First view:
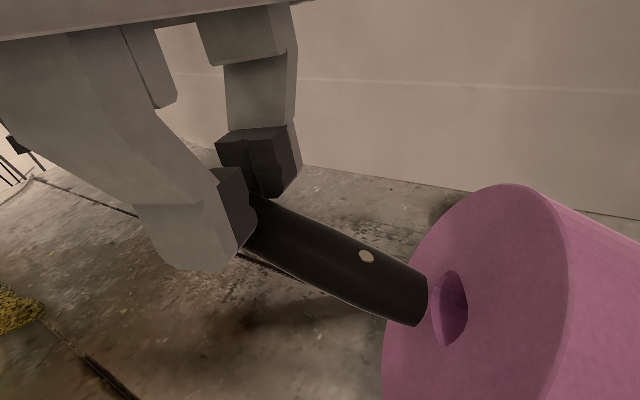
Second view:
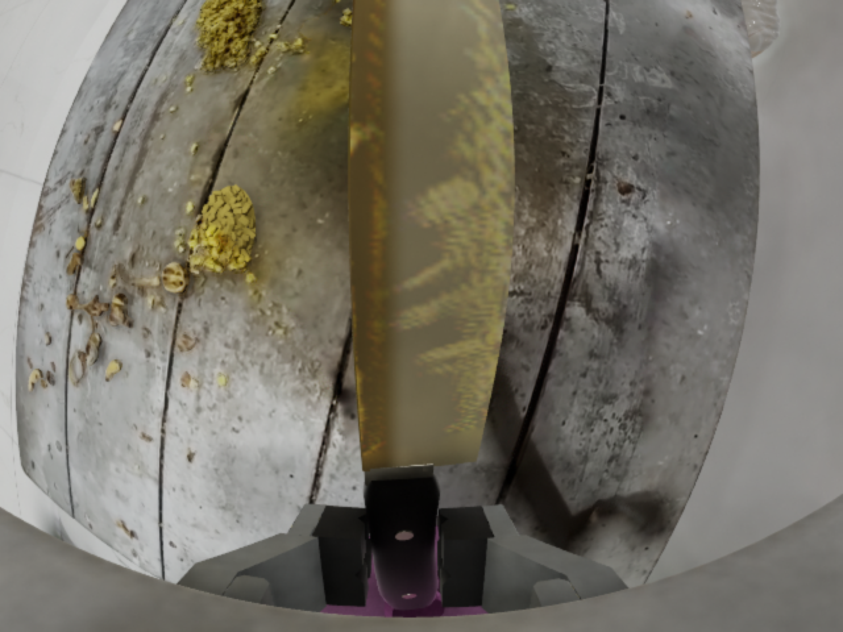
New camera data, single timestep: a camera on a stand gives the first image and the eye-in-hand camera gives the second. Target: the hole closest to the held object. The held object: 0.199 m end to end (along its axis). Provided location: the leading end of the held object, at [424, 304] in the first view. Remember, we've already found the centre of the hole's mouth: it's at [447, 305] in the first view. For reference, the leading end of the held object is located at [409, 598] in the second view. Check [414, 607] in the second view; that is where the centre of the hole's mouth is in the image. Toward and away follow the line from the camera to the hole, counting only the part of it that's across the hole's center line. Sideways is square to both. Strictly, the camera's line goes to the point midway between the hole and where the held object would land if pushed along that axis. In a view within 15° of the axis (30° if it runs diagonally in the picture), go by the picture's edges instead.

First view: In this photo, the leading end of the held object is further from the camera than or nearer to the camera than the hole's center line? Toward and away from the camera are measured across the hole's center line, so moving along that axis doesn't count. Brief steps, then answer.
The first view: leading end at [424, 304], hole at [447, 305]
The second view: leading end at [409, 598], hole at [414, 607]
Let g be the gap along the axis, d the offset away from the first view's camera, and s the offset downward in the first view
s ≈ 2.2 mm
In the first view it looks 5.1 mm out along the axis: 0.86 g + 0.5 d - 0.01 s = 5.1
In the second view it looks 0.3 mm across the axis (right is positive): 0.96 d - 0.27 s = 0.3
Solving: g = 5.4 mm, d = 0.9 mm
Answer: further
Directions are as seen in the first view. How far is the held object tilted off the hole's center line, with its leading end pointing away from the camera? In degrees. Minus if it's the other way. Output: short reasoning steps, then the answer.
Leading end at [424, 304]
30 mm back along its center line: [320, 253]
If it were straight, that would be at [320, 257]
The difference has a component of 2.7 px further from the camera
At about 0.62 px/mm, that's 2.7 / 0.62 = 4.4 mm
Its back end leans asin(4.4 / 30) = 8° that way, so its leading end points nearer to the camera
Answer: -8
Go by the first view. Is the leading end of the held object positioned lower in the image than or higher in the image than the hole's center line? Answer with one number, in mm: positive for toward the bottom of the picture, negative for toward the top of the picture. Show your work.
Leading end at [424, 304], hole at [447, 305]
Gap along the axis ≈ 5.4 mm
Pushed straight in, it lands at [442, 312]
Its miss has a component of 8.6 px toward the bottom of the picture
Scale that way ≈ 3.89 px/mm
Offset = 8.6 / 3.89 = 2.2 mm
Answer: 2.2
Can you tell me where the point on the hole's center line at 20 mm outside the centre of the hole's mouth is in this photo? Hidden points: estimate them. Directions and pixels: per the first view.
[379, 274]
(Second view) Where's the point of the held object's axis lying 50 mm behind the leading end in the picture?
[406, 534]
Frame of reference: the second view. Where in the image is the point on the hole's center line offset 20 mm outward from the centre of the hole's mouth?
[405, 593]
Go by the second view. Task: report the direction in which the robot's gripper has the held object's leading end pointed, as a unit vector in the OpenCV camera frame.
[-0.01, 0.87, 0.49]
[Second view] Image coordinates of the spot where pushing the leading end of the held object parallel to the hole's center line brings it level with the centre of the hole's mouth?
[411, 601]
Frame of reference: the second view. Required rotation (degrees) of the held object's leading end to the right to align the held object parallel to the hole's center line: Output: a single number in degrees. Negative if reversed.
9
